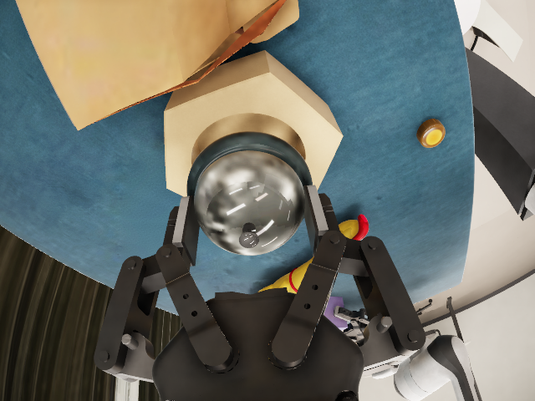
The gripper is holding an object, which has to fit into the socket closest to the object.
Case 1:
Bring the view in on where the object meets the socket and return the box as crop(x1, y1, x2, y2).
crop(120, 80, 390, 350)
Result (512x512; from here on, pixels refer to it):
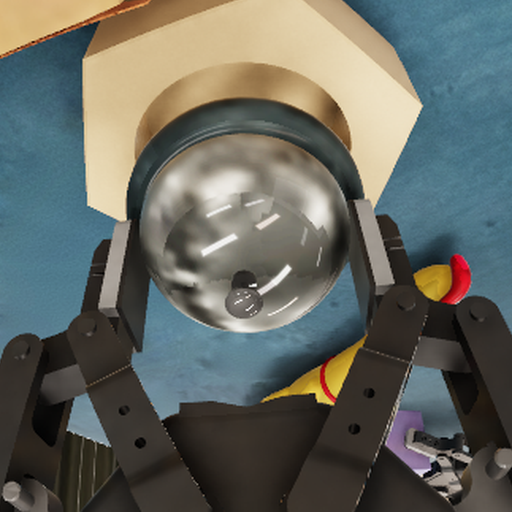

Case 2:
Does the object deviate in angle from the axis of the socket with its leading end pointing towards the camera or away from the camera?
away

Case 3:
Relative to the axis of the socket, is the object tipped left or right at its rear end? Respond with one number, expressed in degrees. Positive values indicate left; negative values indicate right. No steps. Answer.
1

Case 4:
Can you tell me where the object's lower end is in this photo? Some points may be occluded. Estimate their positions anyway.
(245, 212)

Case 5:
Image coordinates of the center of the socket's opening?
(243, 157)

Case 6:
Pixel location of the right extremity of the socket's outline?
(350, 154)

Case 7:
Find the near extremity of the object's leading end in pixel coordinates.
(242, 95)

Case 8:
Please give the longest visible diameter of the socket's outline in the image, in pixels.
217

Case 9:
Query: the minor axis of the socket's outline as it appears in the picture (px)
166

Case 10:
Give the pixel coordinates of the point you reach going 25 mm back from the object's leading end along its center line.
(244, 250)

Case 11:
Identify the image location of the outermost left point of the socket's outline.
(135, 162)

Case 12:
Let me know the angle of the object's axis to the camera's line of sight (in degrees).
27

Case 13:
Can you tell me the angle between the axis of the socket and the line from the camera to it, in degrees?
40

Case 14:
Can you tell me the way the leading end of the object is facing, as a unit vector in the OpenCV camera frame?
[-0.05, -0.48, 0.88]

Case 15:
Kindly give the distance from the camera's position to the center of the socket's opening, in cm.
20.1 cm

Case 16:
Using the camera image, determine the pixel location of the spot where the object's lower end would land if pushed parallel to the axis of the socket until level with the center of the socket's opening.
(243, 157)

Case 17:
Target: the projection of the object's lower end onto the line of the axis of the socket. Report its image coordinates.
(245, 212)
